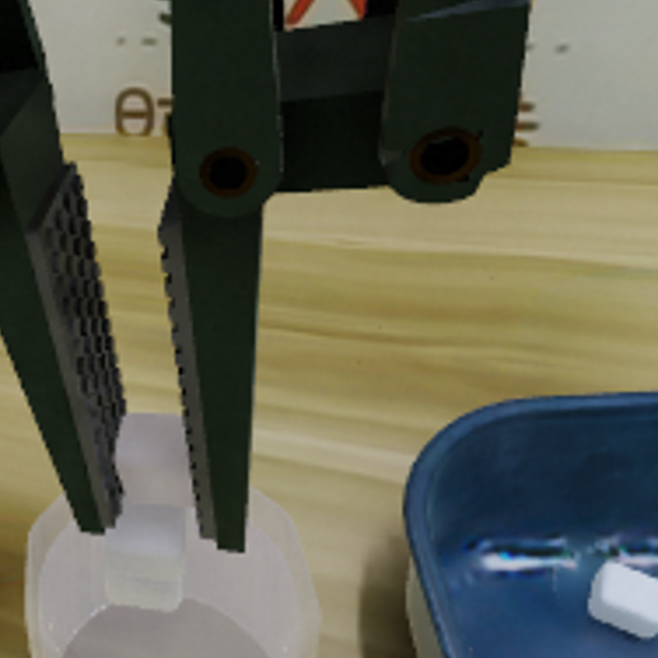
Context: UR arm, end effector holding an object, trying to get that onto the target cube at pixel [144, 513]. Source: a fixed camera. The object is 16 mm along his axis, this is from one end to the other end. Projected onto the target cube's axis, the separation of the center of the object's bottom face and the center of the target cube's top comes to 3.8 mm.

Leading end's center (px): (168, 481)
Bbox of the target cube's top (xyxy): [102, 478, 184, 553]
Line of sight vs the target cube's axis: 31 degrees
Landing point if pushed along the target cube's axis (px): (168, 492)

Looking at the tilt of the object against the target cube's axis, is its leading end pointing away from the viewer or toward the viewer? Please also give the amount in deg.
3 degrees away

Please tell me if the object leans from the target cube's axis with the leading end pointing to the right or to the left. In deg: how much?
7 degrees right

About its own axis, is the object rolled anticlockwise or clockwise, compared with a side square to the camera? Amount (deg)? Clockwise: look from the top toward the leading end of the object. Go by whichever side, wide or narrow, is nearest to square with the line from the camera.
18 degrees clockwise

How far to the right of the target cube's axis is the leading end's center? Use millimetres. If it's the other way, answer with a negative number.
4.9

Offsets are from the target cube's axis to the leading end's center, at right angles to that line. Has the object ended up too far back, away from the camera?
Yes

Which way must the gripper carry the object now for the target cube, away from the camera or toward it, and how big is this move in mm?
Toward the camera, 5.0 mm.

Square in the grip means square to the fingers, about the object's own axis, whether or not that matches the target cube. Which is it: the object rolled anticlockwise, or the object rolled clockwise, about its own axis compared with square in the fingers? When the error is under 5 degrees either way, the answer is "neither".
neither
